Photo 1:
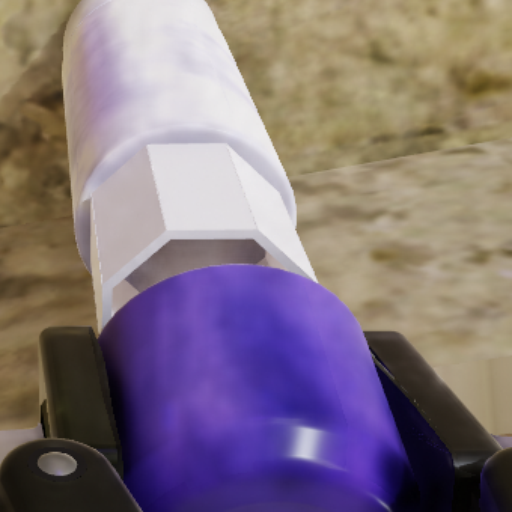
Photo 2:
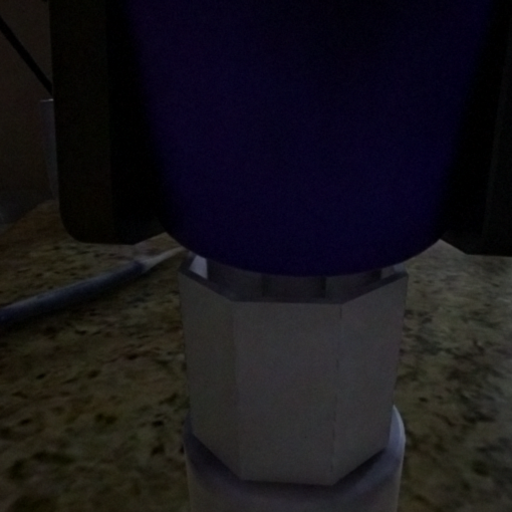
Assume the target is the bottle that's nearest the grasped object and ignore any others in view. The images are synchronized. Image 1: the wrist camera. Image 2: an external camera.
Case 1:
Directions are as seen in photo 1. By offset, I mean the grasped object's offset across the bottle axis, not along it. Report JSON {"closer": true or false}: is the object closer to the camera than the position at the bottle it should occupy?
{"closer": false}
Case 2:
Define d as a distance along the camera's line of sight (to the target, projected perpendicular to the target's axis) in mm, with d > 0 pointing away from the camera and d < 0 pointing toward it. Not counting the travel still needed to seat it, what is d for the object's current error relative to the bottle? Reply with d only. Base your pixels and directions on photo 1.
1.8
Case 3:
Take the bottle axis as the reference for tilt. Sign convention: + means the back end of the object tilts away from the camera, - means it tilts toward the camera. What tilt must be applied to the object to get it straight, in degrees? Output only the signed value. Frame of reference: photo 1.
-10
